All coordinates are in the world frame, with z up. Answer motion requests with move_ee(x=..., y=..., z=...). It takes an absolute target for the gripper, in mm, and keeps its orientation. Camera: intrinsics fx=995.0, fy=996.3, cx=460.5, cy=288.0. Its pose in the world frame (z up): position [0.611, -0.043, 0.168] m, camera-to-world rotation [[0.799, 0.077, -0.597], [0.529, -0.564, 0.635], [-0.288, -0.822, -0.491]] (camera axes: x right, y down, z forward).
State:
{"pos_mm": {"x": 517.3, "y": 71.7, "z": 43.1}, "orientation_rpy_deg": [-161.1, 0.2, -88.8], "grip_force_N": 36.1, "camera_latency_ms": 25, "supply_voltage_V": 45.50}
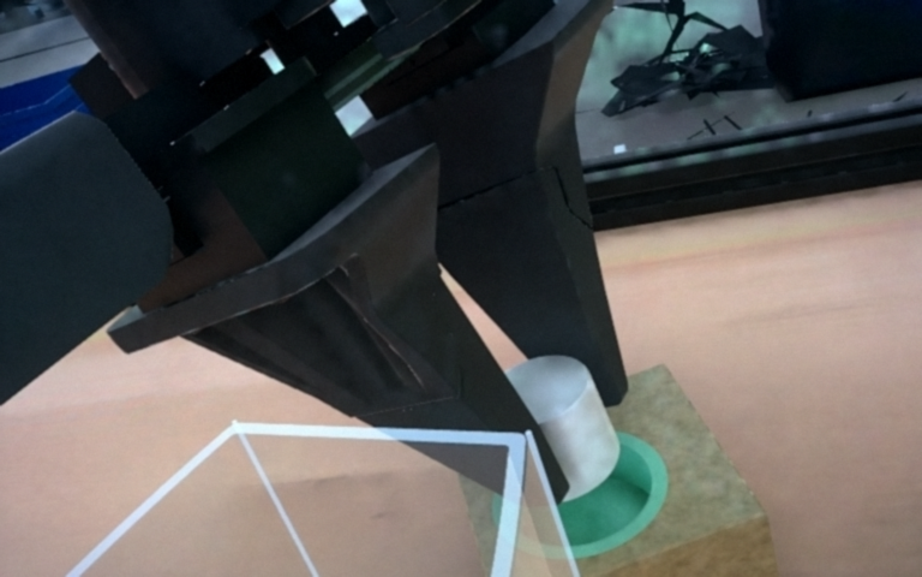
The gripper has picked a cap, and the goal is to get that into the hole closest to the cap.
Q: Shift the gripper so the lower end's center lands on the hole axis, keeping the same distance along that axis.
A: move_ee(x=521.0, y=69.0, z=43.1)
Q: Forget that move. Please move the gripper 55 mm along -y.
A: move_ee(x=517.3, y=16.7, z=43.1)
